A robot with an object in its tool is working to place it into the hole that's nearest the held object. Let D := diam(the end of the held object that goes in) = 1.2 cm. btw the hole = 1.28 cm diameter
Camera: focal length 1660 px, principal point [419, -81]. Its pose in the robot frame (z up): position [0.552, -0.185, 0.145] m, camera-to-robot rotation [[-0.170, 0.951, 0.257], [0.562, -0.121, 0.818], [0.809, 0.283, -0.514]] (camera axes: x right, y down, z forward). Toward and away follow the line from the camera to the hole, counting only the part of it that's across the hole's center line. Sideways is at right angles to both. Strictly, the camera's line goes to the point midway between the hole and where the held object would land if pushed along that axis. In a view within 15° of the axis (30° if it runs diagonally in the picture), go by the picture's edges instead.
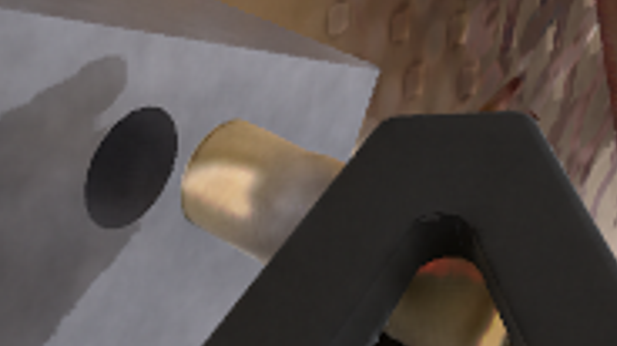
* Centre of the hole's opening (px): [132, 168]
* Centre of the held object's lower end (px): [215, 170]
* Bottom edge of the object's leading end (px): [189, 223]
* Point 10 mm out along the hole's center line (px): [208, 205]
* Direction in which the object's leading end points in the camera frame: [-0.81, -0.30, 0.51]
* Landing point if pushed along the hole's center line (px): [156, 142]
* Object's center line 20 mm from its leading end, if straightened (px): [379, 250]
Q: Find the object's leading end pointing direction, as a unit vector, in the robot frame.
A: [-0.02, -0.01, -1.00]
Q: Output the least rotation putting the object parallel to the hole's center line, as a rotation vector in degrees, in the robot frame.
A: [0, -1, 0]
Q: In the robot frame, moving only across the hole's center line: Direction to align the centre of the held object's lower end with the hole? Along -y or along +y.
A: -y
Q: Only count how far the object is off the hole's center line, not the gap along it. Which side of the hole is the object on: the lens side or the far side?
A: the far side
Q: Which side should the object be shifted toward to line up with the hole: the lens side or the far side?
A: the lens side
